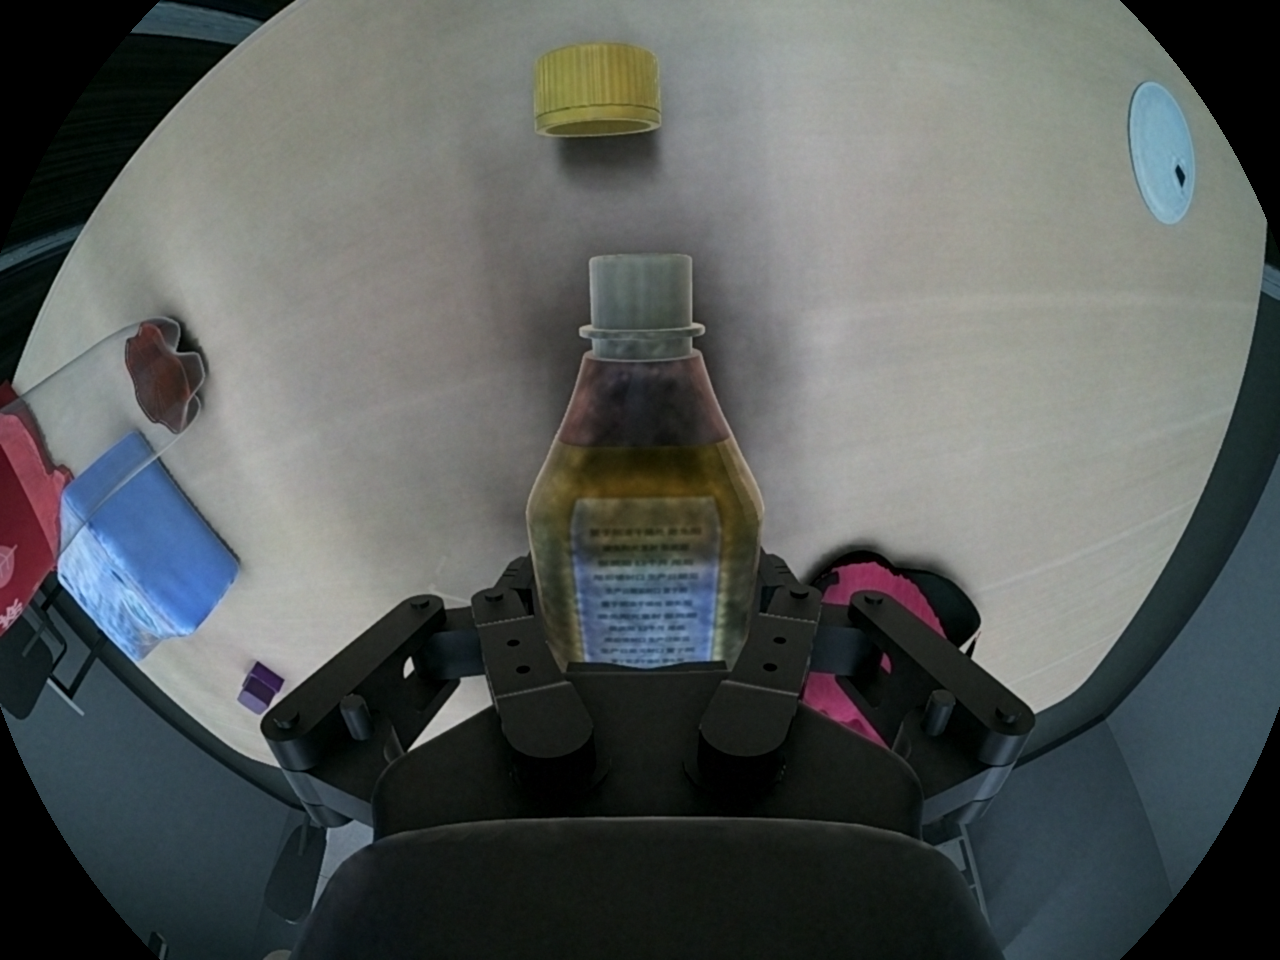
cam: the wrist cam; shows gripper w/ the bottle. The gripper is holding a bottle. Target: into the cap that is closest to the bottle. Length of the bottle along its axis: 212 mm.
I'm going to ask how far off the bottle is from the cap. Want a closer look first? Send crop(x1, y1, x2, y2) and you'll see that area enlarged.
crop(250, 50, 860, 660)
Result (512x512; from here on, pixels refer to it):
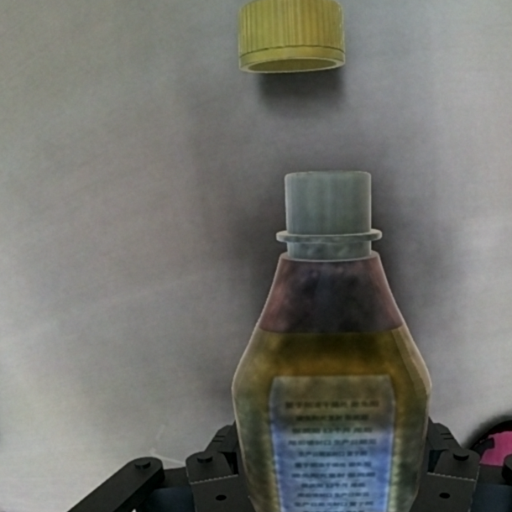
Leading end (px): (327, 173)
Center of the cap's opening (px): (292, 65)
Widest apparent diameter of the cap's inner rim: 89 px
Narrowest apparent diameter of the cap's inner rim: 12 px
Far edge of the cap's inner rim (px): (293, 71)
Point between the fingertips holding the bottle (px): (332, 437)
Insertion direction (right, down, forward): [-0.03, -0.82, -0.57]
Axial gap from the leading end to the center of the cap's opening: 34 mm
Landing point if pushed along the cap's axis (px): (324, 62)
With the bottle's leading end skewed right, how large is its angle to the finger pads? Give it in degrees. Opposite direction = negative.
0
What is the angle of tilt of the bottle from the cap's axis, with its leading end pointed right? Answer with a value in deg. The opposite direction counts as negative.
+1
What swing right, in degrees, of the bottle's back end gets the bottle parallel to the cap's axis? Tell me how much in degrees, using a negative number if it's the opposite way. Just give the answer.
+1
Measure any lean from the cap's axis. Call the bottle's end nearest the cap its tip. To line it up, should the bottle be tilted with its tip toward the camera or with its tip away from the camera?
Tilt it 11° with its tip toward the camera.
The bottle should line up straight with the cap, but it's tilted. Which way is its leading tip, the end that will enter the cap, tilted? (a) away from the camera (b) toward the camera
a
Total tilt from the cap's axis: 11°
